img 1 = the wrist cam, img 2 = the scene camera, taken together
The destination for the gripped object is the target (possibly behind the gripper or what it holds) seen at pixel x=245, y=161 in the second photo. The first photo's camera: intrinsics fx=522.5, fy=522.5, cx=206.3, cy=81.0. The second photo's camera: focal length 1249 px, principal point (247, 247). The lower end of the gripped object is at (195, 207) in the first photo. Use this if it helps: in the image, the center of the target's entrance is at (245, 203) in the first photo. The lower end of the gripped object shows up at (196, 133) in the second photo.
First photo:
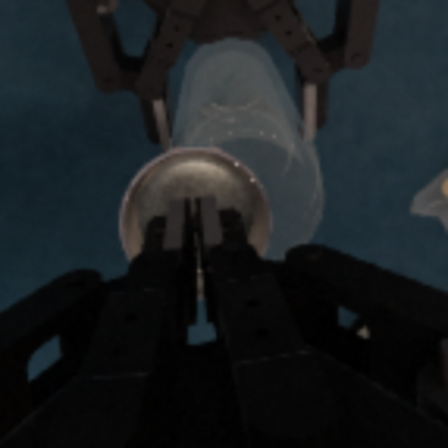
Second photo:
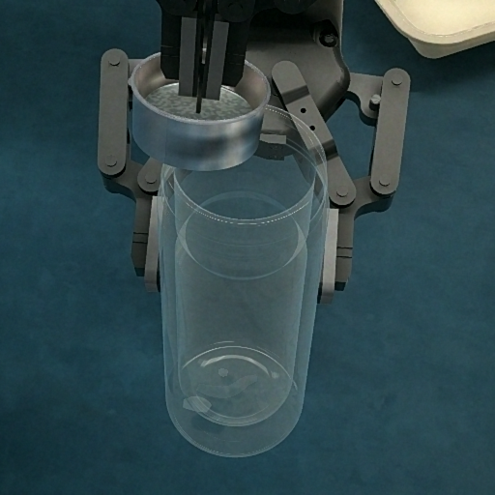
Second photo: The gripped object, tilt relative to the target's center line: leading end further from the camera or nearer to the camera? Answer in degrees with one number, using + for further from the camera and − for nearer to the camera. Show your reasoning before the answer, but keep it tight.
Leading end at (196, 133)
30 mm back along its center line: (203, 64)
If it were straight, that would be at (195, 77)
The difference has a component of 15.2 px further from the camera
At about 2.02 px/mm, that's 15.2 / 2.02 = 7.5 mm
Its tail end leans asin(7.5 / 30) = 14° that way, so its leading end points nearer to the camera
=> -14
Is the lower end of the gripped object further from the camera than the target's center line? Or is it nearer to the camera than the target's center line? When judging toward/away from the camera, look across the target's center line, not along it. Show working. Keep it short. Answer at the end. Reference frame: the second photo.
The second photo: leading end at (196, 133), target at (245, 161)
The first photo: leading end at (195, 207), target at (245, 203)
Let g be the gap along the axis, d the offset away from the second photo's camera, and s the offset to the right in the second photo
s ≈ -18.5 mm
In the second photo it looks 9.5 mm out along the axis: 0.65 g + 0.76 d + 0.02 s = 9.5
In the first photo it looks -0.4 mm out along the axis: 0.47 g - 0.88 d - 0.03 s = -0.4
Solving: g = 8.6 mm, d = 5.7 mm
=> Further
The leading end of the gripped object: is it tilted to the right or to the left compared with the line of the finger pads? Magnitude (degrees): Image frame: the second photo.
0 degrees
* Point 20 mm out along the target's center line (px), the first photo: (248, 230)
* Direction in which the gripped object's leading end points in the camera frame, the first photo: [-0.02, 0.01, 1.00]
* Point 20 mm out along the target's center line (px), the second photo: (246, 125)
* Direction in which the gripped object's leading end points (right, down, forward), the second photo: [-0.11, 0.77, 0.62]
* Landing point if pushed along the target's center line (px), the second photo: (196, 149)
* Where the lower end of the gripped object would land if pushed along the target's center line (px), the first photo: (196, 197)
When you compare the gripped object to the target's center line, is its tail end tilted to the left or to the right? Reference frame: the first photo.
Right
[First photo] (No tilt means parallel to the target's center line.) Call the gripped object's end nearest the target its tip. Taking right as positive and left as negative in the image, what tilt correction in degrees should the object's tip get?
2°
